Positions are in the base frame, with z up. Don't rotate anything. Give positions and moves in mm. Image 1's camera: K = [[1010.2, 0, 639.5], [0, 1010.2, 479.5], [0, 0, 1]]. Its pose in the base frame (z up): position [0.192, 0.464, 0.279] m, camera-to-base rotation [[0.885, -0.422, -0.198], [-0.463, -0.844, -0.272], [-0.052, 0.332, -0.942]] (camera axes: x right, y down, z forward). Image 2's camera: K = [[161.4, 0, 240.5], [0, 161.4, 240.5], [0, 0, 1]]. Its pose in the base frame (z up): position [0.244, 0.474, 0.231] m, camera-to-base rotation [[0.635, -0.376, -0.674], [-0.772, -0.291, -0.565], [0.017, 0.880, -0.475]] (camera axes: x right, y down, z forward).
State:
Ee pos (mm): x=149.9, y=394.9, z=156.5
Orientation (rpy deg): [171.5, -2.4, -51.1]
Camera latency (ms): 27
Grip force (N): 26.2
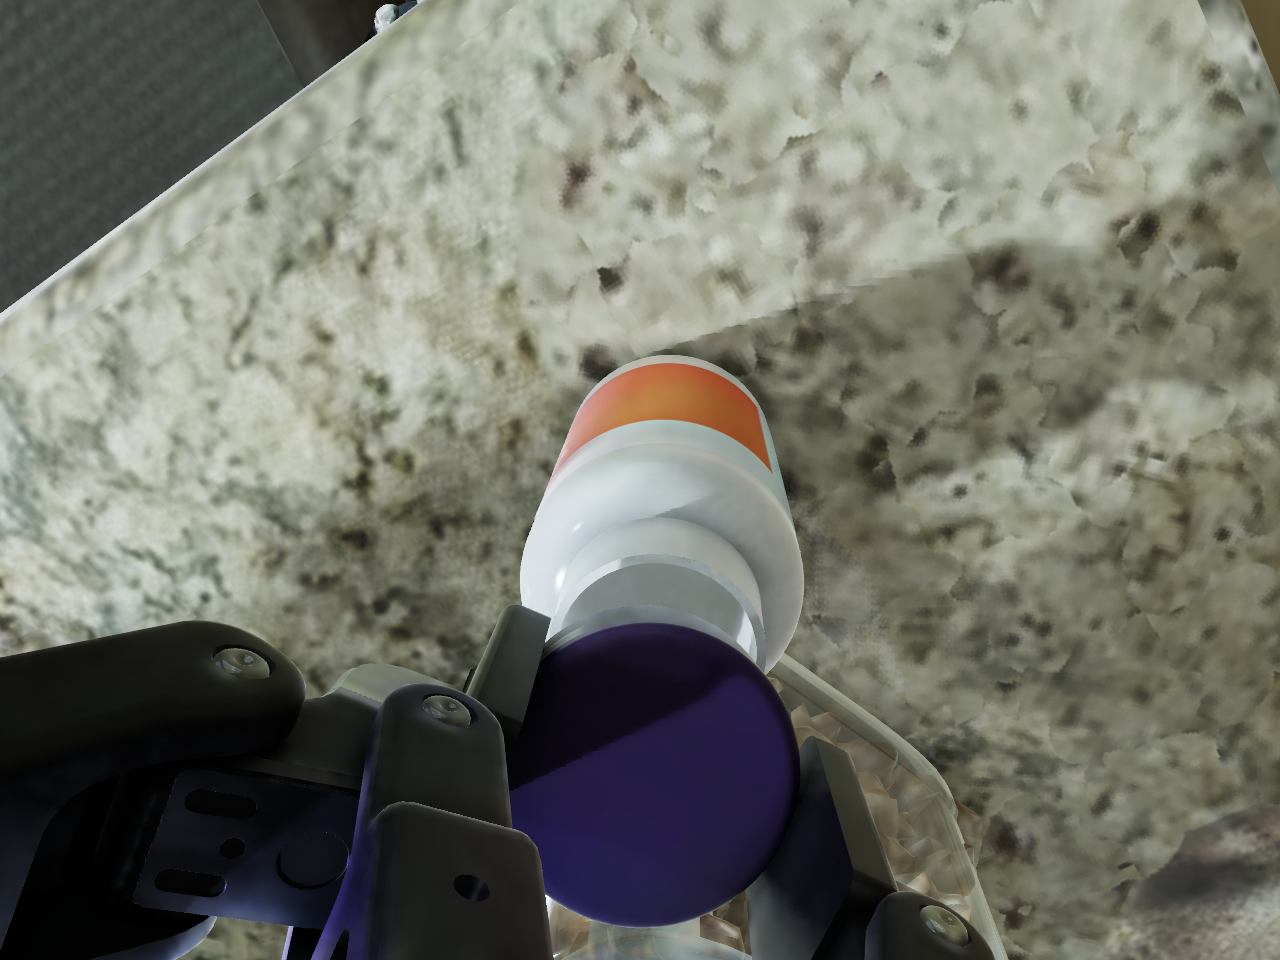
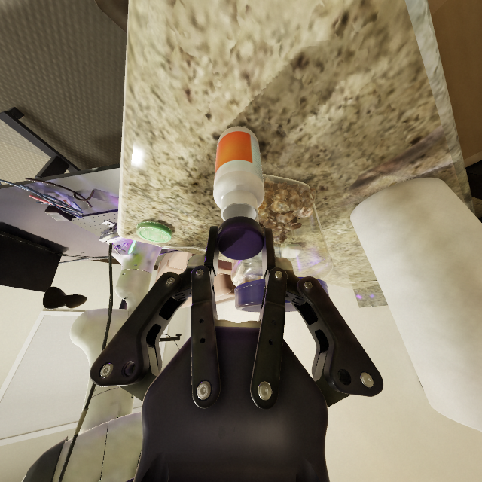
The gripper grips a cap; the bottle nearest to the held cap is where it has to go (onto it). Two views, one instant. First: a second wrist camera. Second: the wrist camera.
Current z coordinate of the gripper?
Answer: 156.5 mm
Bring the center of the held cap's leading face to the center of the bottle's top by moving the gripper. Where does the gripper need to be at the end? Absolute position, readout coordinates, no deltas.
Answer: x=153.7, y=398.4, z=139.5
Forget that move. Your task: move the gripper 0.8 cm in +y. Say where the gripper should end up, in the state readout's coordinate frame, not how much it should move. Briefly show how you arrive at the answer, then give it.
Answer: Now at x=149.9, y=394.9, z=156.5
Move by x=0.0, y=8.0, z=0.0
x: 149.9 + 0.0 = 149.9
y: 394.9 + 8.0 = 402.9
z: 156.5 + 0.0 = 156.5
Final answer: x=149.9, y=402.9, z=156.5
